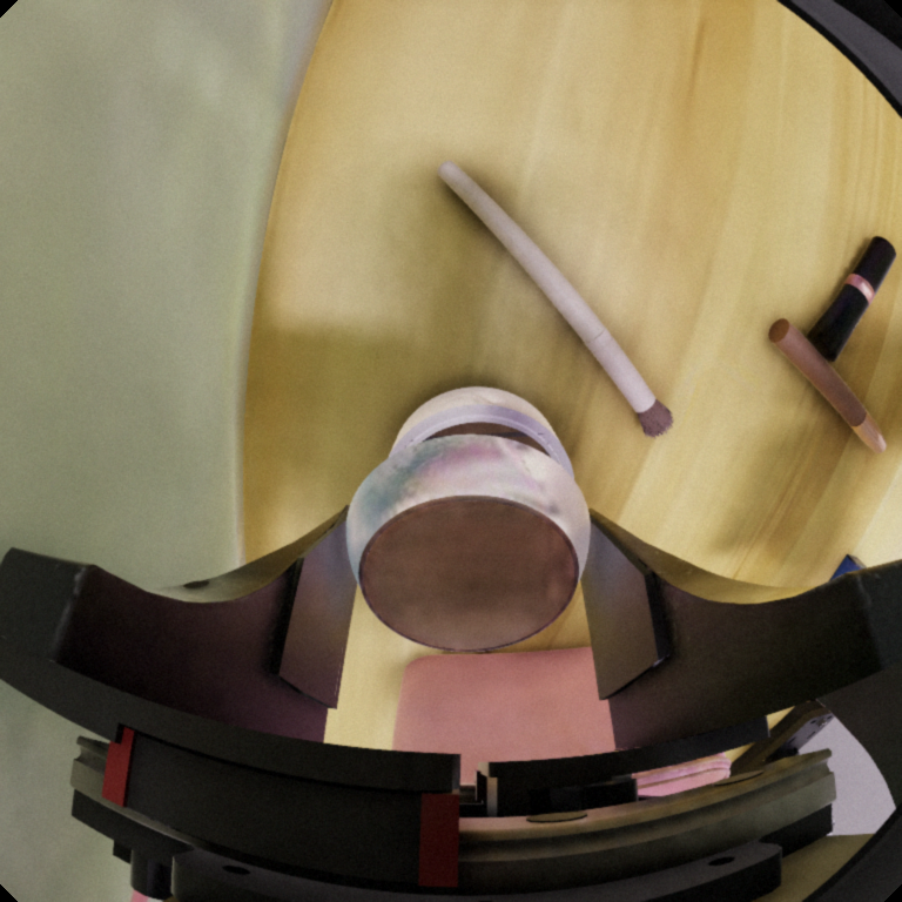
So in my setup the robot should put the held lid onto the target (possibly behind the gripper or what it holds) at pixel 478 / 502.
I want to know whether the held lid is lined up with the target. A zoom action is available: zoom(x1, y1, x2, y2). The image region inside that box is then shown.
zoom(250, 240, 680, 670)
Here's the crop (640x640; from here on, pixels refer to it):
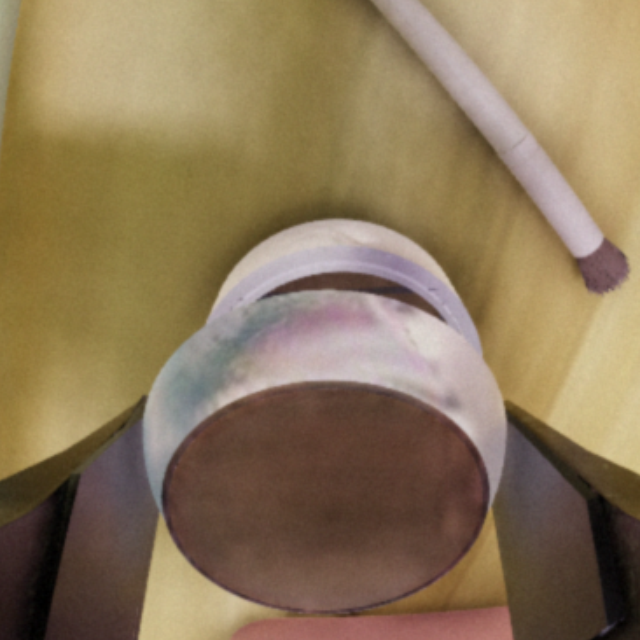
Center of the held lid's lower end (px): (324, 457)
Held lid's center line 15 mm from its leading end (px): (325, 508)
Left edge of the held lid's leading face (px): (145, 459)
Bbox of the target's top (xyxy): [205, 264, 471, 494]
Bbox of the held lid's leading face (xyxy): [142, 290, 506, 573]
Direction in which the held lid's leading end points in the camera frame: [0.02, -0.47, 0.88]
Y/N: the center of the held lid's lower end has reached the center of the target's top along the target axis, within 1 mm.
No
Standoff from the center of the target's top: 3.4 cm
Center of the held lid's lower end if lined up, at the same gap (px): (344, 475)
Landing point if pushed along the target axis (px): (323, 375)
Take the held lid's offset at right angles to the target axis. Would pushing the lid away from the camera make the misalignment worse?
No
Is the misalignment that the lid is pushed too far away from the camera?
No
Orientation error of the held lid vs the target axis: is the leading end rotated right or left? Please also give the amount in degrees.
0 deg
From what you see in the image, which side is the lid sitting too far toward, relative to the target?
The left
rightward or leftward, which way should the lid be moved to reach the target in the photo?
rightward
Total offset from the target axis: 0.6 cm
